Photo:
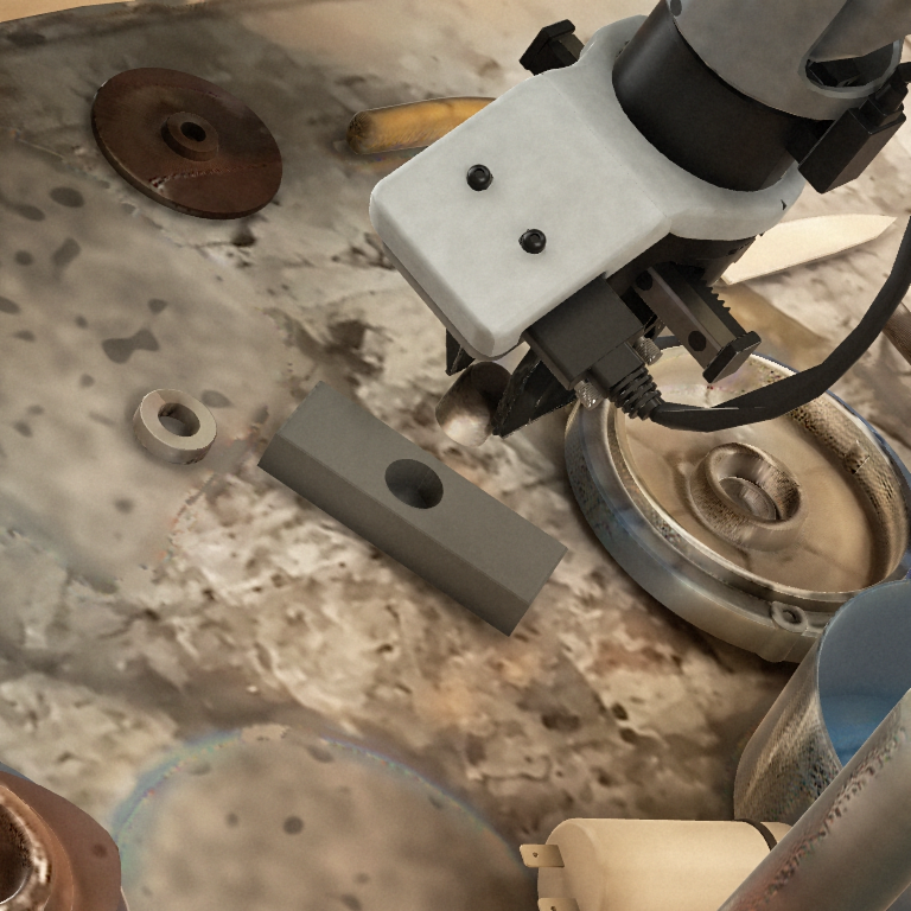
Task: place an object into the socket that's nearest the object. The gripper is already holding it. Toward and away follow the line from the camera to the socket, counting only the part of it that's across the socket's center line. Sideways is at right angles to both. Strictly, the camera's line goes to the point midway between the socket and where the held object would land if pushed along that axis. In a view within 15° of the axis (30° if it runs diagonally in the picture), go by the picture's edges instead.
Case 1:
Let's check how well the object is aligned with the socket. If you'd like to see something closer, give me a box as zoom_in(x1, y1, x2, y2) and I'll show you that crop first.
zoom_in(280, 310, 530, 560)
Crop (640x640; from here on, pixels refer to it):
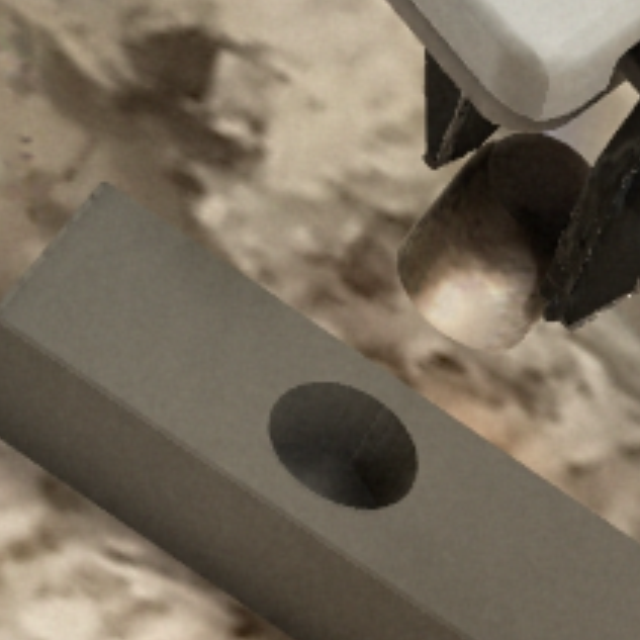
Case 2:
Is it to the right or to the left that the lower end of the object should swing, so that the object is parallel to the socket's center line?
right
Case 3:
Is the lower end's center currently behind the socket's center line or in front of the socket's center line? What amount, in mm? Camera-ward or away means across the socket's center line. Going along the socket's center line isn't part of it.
9 mm in front
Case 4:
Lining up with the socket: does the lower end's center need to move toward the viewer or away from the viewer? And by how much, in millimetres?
9 mm away
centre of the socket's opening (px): (344, 444)
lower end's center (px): (466, 286)
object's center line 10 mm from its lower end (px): (515, 227)
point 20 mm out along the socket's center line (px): (420, 322)
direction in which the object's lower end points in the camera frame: [-0.50, 0.60, 0.62]
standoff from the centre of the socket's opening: 35 mm
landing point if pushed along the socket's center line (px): (331, 503)
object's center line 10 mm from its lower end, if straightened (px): (506, 222)
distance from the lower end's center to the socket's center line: 9 mm
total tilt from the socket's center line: 6 degrees
